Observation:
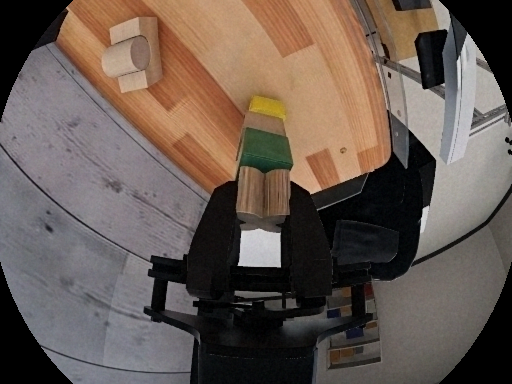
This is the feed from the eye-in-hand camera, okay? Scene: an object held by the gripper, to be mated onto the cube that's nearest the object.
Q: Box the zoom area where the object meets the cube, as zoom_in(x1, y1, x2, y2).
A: zoom_in(190, 90, 330, 230)
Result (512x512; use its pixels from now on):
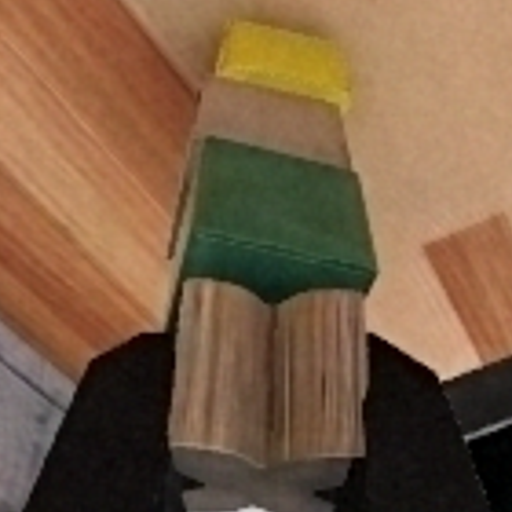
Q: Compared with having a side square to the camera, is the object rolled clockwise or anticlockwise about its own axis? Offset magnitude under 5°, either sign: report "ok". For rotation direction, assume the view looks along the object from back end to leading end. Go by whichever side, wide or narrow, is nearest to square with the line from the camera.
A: ok
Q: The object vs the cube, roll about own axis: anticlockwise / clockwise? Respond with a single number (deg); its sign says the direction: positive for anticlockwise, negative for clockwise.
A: 11
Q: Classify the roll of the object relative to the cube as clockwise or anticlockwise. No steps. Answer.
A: Anticlockwise
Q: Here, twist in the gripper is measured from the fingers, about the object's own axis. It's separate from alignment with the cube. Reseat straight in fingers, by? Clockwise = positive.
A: -4°
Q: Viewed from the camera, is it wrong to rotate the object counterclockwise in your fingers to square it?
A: No
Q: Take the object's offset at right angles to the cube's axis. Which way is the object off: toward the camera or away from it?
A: Toward the camera, 3 mm.
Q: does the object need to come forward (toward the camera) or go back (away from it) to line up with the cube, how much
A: back, 3 mm
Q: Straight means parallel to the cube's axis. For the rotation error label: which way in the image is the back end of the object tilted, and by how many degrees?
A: Left, 2°
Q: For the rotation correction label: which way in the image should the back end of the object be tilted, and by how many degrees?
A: Right, 2°
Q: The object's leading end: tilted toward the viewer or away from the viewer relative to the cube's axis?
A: Toward
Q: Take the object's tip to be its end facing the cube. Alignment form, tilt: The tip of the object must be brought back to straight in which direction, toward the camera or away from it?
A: The tip must be brought back 10° away from the camera.
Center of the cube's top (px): (262, 320)
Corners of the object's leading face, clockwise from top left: (180, 274), (365, 289), (335, 380), (184, 369)
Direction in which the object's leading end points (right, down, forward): [0.06, -0.85, 0.52]
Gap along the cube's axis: 6 mm
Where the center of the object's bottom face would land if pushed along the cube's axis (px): (266, 306)
